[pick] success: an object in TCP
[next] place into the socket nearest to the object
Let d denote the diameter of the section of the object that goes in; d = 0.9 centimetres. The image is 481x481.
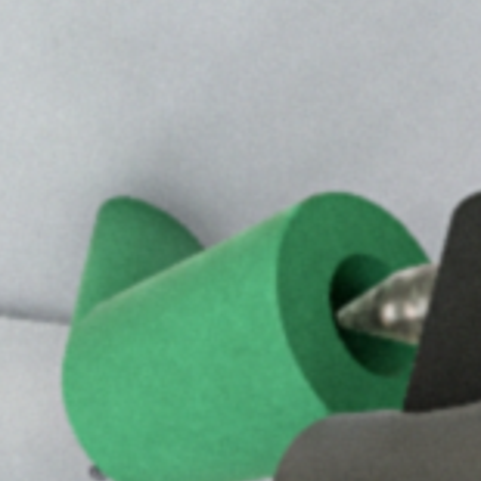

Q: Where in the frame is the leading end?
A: [340, 318]
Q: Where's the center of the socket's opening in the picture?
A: [375, 314]
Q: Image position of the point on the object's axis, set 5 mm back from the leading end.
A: [382, 311]
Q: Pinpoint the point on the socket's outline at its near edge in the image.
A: [335, 330]
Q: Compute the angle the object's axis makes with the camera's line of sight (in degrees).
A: 56
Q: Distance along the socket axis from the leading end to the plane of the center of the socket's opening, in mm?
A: 2.7 mm
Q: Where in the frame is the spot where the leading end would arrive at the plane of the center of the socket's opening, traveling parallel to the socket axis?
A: [322, 325]
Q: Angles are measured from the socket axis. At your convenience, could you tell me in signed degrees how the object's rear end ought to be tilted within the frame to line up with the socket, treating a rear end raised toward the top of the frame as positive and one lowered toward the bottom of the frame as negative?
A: +9°
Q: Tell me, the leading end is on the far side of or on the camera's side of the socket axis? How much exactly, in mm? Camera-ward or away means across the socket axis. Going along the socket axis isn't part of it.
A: 8.9 mm to the camera's side
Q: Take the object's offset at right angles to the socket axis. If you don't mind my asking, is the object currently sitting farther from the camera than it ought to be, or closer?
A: closer
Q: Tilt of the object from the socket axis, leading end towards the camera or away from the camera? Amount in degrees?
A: 7° towards
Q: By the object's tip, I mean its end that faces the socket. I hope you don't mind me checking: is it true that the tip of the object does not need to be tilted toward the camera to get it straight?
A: Yes
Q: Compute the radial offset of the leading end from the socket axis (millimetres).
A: 9.0
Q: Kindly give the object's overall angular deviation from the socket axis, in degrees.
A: 12
